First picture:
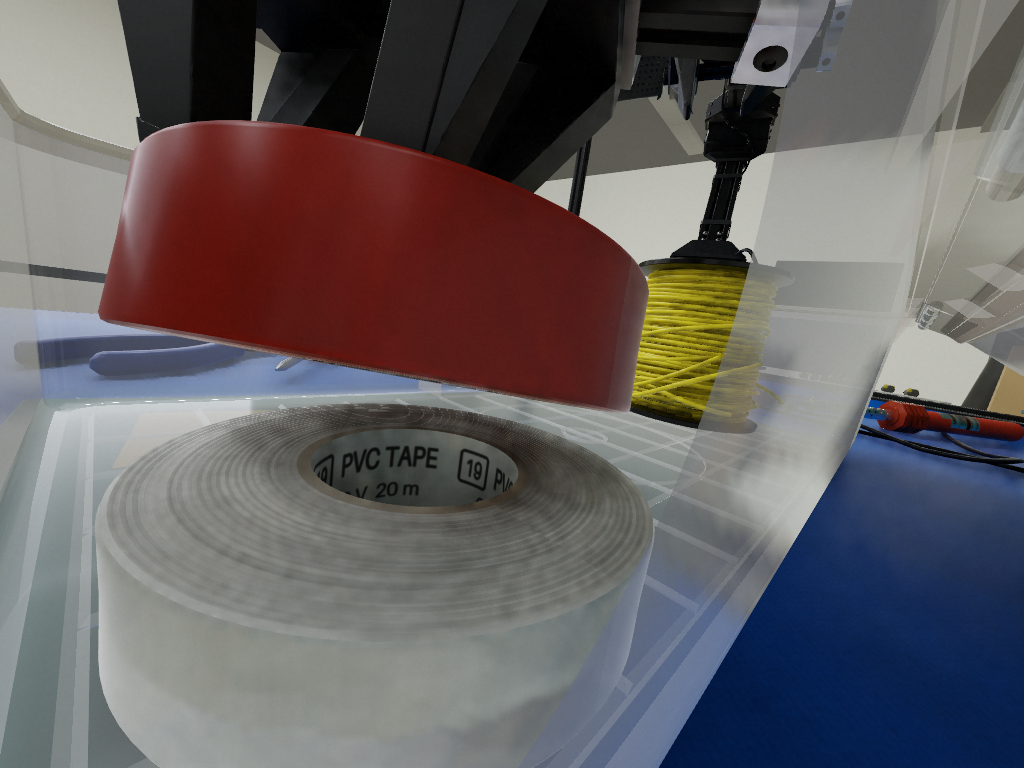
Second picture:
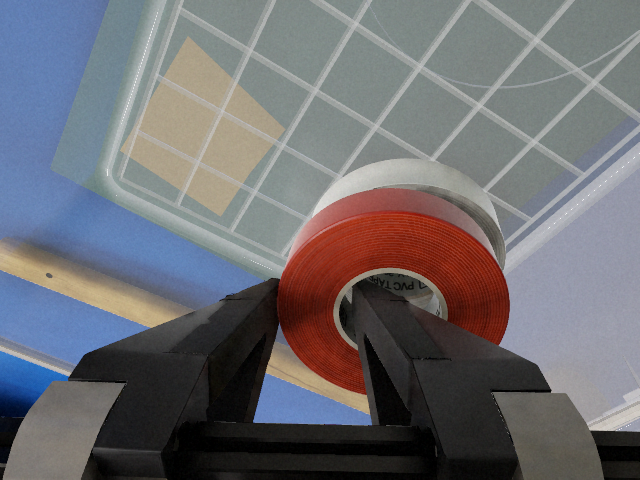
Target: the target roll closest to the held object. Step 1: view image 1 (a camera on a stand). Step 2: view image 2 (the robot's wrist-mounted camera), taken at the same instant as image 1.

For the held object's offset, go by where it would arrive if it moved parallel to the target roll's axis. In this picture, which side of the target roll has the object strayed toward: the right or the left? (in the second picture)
It has strayed toward the left.
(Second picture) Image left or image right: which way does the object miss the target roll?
Image left
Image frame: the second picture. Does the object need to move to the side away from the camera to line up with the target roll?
Yes
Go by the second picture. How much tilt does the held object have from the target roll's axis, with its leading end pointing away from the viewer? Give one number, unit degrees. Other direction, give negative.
11
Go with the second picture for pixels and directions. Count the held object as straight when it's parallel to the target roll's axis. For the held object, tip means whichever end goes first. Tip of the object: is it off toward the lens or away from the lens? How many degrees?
Away from the lens, 11°
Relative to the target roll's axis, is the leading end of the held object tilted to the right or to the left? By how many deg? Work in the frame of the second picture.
0°
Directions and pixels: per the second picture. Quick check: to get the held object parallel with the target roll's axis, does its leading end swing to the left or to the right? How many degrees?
0°
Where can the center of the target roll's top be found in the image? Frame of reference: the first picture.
(420, 458)
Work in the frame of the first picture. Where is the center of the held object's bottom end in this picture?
(406, 377)
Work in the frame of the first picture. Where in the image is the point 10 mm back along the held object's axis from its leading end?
(416, 318)
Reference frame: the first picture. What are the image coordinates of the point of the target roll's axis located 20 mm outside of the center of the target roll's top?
(434, 336)
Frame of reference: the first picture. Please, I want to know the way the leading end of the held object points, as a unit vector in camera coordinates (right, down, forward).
[-0.17, 0.98, -0.03]
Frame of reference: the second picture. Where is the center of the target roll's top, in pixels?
(402, 266)
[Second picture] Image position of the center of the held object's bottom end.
(388, 284)
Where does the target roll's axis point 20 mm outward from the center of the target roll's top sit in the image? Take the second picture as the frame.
(404, 307)
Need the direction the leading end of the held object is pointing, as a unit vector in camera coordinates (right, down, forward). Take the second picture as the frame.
[0.11, -0.47, 0.87]
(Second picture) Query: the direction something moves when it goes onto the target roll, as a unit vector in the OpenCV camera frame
[0.10, -0.64, 0.76]
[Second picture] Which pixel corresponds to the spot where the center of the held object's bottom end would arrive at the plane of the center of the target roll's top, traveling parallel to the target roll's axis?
(388, 260)
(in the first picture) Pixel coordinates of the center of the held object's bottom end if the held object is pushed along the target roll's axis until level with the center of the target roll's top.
(399, 446)
